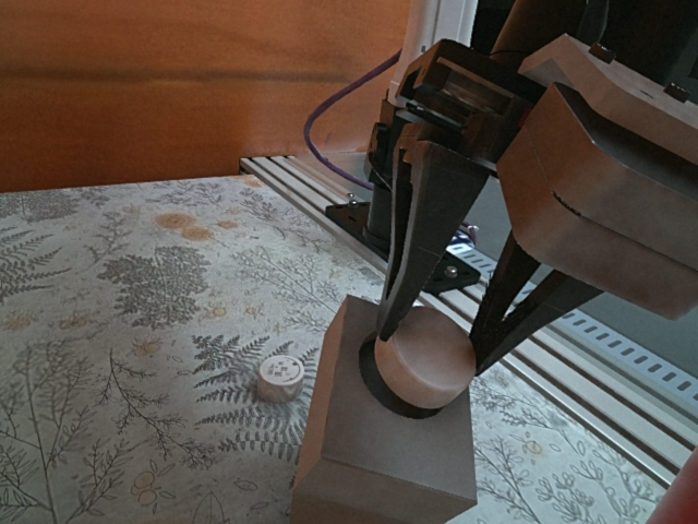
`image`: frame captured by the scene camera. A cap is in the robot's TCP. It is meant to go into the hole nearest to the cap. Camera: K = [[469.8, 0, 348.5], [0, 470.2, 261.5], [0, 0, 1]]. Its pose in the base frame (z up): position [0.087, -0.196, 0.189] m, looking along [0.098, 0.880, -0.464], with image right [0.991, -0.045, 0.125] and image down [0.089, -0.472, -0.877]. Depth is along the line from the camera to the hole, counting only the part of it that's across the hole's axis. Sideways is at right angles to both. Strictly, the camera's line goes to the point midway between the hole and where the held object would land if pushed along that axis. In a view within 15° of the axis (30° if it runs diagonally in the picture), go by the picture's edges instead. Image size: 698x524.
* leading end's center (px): (418, 362)
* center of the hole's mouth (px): (405, 370)
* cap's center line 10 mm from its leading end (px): (430, 350)
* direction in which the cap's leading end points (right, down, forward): [-0.37, 0.61, 0.70]
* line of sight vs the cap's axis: 41.6 degrees
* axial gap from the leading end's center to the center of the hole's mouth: 4.4 mm
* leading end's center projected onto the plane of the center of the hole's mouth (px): (413, 367)
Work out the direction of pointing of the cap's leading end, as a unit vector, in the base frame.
[-0.25, 0.34, -0.91]
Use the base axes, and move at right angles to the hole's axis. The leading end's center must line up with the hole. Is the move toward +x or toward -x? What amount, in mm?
3.6 mm -x
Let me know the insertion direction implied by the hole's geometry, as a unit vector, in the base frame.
[-0.22, 0.30, -0.93]
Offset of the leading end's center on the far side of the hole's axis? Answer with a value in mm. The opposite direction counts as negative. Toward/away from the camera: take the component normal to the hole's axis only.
+3.8
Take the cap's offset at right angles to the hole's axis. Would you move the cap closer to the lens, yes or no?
Yes
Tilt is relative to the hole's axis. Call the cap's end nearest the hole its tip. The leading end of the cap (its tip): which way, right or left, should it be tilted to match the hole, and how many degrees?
Right, 2.8°
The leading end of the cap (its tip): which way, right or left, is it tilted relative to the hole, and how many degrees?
Left, 2.8°
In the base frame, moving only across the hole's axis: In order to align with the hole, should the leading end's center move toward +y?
no
